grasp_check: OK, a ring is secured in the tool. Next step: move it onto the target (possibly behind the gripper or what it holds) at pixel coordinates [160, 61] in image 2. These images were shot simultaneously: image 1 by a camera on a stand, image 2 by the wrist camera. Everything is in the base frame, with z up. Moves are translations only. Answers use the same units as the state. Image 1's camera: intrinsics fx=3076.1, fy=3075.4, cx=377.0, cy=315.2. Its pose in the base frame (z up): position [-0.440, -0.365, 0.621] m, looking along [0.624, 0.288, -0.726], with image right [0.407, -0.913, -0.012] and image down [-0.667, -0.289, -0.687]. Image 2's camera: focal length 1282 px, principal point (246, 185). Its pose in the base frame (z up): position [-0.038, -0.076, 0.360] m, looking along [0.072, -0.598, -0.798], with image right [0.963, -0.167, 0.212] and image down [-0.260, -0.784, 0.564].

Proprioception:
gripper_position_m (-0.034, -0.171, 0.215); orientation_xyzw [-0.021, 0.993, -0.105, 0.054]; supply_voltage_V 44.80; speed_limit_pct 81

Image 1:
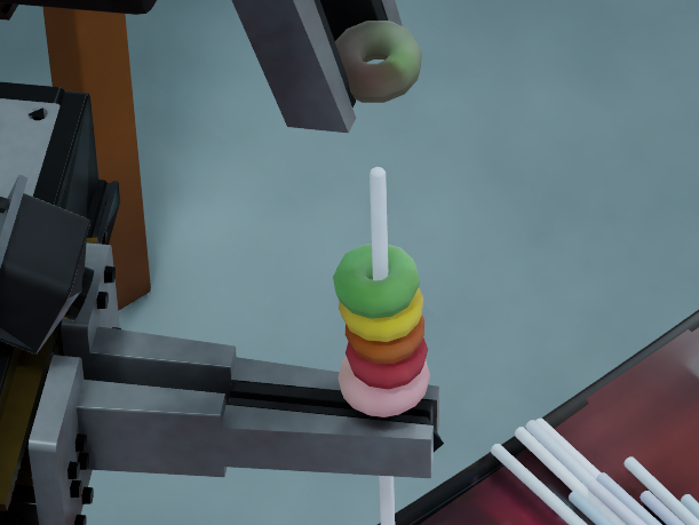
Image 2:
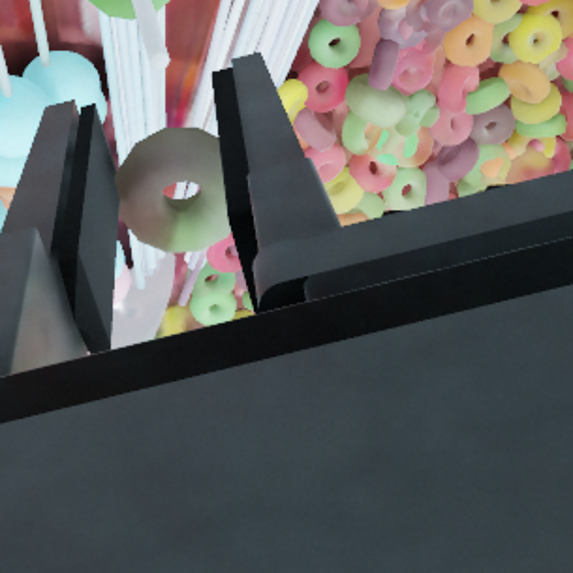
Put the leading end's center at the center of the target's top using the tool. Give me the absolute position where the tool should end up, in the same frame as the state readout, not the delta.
(-0.032, -0.170, 0.187)
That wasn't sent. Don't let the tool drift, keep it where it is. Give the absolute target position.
(-0.034, -0.171, 0.215)
